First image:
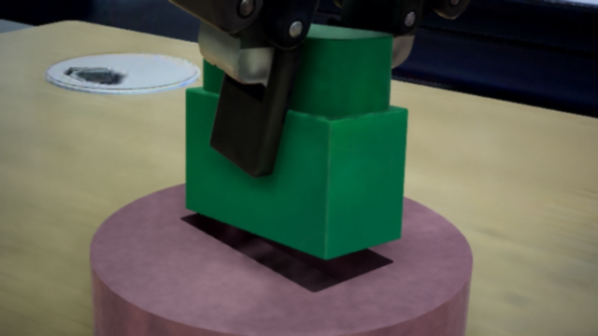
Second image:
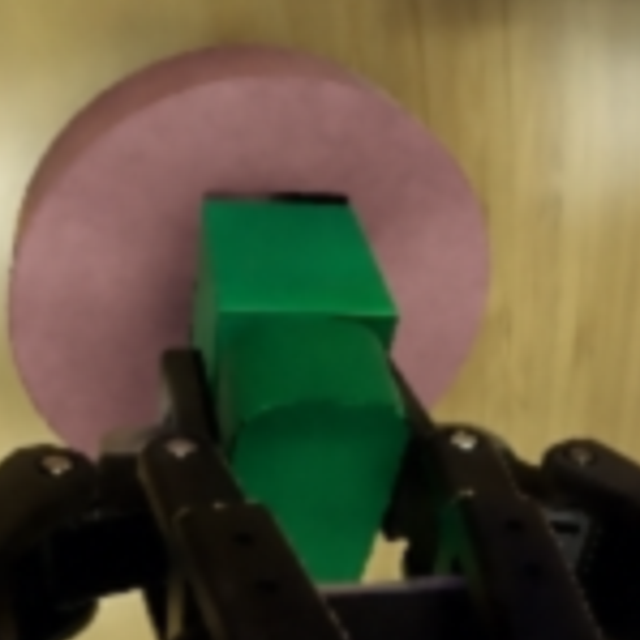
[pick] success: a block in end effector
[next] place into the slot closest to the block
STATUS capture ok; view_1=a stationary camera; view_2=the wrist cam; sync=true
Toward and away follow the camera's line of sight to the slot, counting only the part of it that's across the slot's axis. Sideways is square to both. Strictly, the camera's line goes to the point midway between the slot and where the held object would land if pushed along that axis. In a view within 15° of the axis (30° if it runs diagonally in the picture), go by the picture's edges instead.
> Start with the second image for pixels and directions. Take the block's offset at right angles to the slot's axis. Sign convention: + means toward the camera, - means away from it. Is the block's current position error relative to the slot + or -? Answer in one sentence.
The error is +.

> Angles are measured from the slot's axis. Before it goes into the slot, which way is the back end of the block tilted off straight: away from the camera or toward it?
The back end is tilted 2.9° away from the camera.

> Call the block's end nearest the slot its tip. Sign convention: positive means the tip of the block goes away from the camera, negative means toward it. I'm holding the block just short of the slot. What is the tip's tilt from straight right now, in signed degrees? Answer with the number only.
-2.9

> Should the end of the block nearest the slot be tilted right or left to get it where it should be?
left

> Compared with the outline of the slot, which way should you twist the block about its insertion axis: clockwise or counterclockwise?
Twist it clockwise.

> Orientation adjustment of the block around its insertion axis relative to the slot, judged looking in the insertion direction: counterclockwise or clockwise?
clockwise
